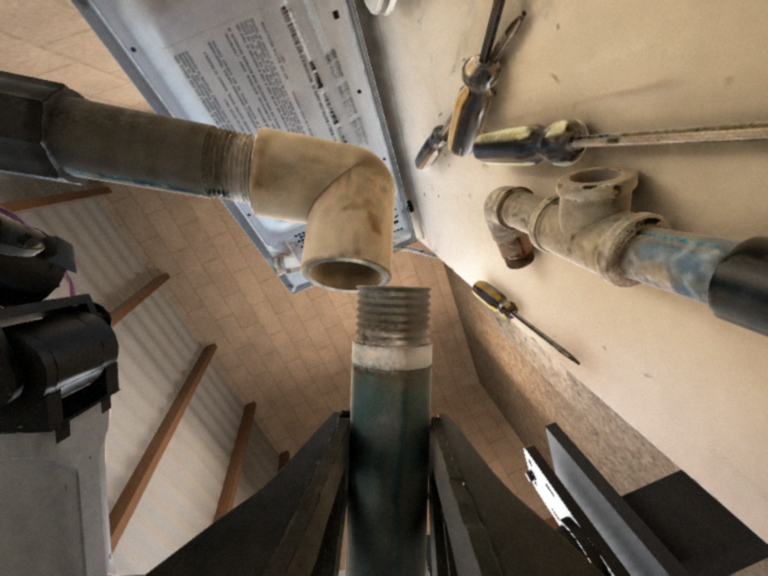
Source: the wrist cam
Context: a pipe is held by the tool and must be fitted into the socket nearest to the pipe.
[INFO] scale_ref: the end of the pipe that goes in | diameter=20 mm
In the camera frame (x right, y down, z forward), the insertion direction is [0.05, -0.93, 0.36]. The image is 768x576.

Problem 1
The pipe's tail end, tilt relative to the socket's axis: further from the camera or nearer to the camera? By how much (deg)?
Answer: further, 21°
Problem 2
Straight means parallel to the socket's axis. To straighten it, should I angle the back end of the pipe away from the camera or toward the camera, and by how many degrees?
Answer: Toward the camera, 21 degrees
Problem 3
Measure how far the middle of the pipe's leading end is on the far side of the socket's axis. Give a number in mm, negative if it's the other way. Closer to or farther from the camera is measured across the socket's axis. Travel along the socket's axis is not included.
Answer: -11
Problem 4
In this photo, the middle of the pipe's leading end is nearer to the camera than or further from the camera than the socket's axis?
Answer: nearer
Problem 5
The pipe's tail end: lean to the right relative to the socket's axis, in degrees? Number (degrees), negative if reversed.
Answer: +2
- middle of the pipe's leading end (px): (393, 286)
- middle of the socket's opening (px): (346, 277)
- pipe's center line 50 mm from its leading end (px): (388, 474)
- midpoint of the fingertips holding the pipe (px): (390, 431)
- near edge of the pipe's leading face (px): (397, 286)
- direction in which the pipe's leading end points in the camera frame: [0.03, -1.00, 0.01]
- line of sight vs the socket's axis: 67°
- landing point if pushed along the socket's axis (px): (394, 264)
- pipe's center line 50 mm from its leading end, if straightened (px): (385, 503)
